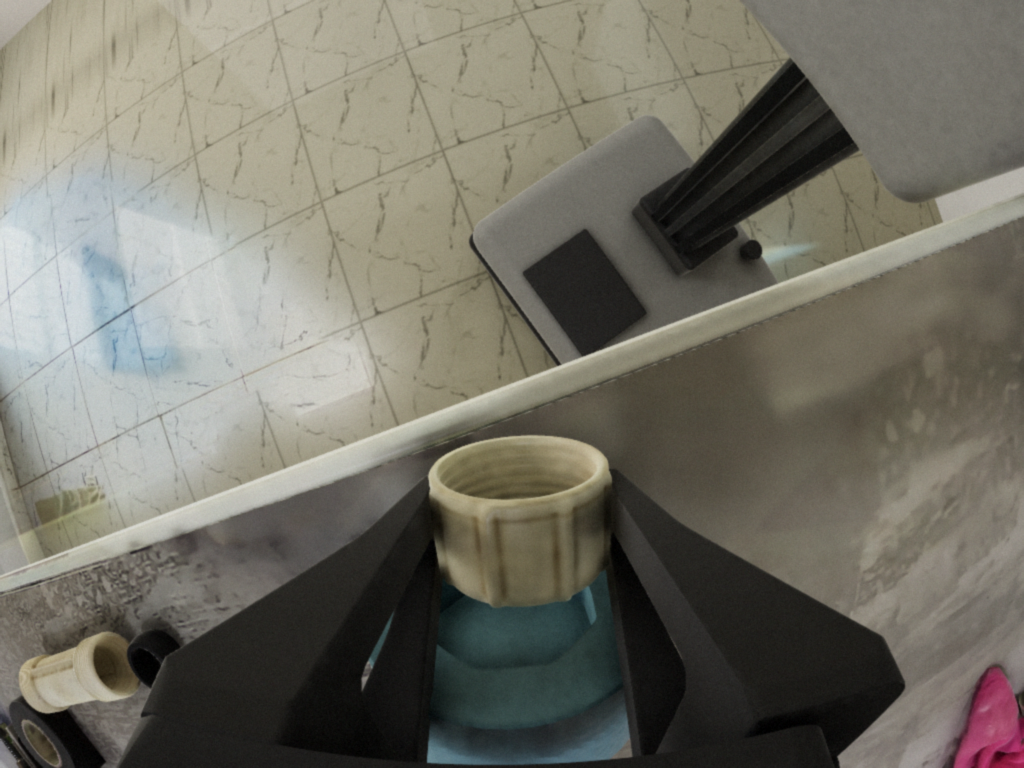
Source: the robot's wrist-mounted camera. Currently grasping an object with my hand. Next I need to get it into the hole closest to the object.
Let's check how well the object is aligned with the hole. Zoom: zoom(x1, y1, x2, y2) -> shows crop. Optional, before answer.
zoom(360, 390, 690, 720)
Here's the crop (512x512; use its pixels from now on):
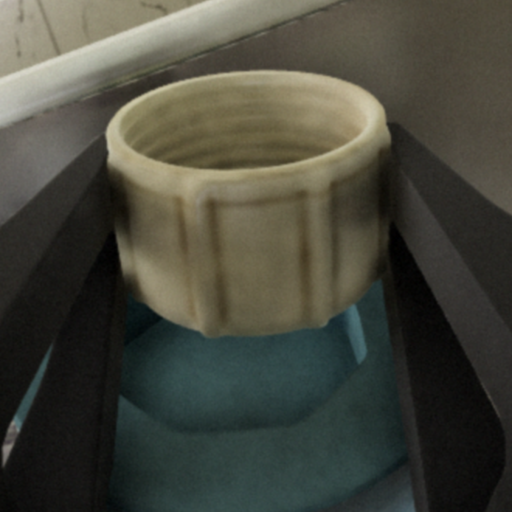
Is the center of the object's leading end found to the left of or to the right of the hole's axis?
Right
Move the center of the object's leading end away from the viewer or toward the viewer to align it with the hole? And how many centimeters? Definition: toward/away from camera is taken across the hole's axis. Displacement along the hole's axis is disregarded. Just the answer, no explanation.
Away, 0.08 cm
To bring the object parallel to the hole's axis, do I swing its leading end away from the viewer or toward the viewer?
Away
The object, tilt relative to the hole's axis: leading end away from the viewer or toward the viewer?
Toward
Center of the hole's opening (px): (230, 332)
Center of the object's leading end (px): (256, 269)
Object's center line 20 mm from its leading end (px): (247, 147)
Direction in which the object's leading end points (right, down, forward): [0.07, 0.97, 0.22]
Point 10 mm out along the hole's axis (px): (225, 285)
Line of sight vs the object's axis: 57 degrees
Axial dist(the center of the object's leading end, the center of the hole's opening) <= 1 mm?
No
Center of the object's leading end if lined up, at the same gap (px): (224, 269)
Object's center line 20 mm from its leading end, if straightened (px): (247, 156)
